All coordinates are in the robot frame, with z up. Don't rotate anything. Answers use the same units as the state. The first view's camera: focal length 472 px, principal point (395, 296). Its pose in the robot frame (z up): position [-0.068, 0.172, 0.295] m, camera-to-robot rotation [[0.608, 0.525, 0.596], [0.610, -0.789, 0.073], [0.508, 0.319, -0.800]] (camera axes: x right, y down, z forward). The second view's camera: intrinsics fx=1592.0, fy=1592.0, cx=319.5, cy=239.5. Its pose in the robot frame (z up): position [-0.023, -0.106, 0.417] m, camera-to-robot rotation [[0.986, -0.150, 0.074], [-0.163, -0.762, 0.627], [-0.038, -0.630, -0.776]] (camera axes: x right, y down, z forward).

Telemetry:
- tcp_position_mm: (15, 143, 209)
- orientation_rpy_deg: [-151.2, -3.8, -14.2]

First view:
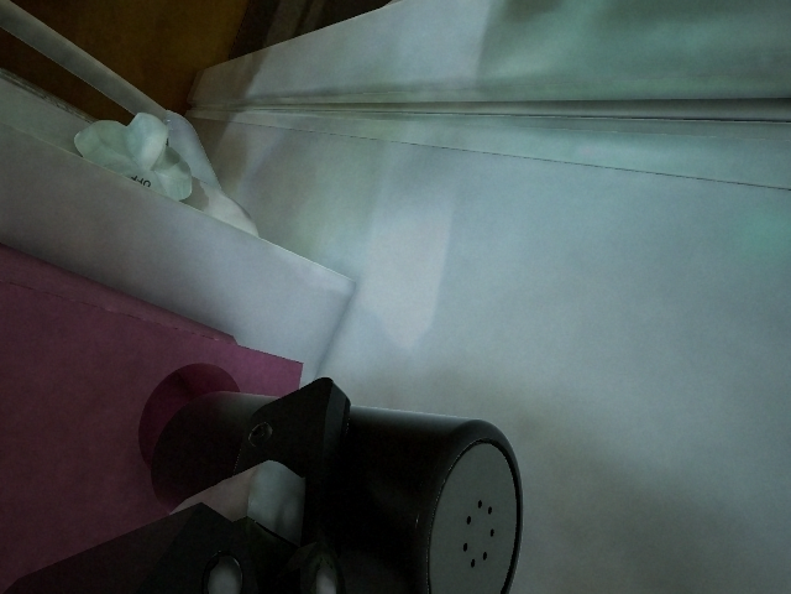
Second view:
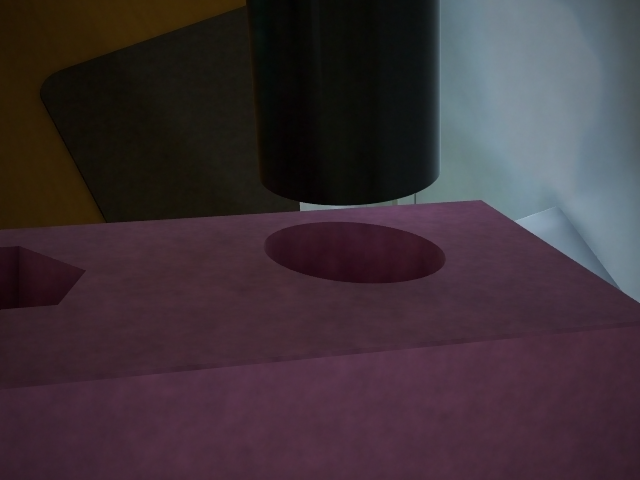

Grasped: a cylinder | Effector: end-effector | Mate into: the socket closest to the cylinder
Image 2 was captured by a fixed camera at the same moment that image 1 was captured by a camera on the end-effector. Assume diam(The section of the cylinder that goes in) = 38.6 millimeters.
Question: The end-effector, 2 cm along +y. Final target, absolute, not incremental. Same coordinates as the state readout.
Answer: (15, 163, 209)
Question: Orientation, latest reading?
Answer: [-151.2, -3.8, -14.2]
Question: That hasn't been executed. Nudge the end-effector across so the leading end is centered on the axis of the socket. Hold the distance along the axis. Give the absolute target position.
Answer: (19, 151, 204)
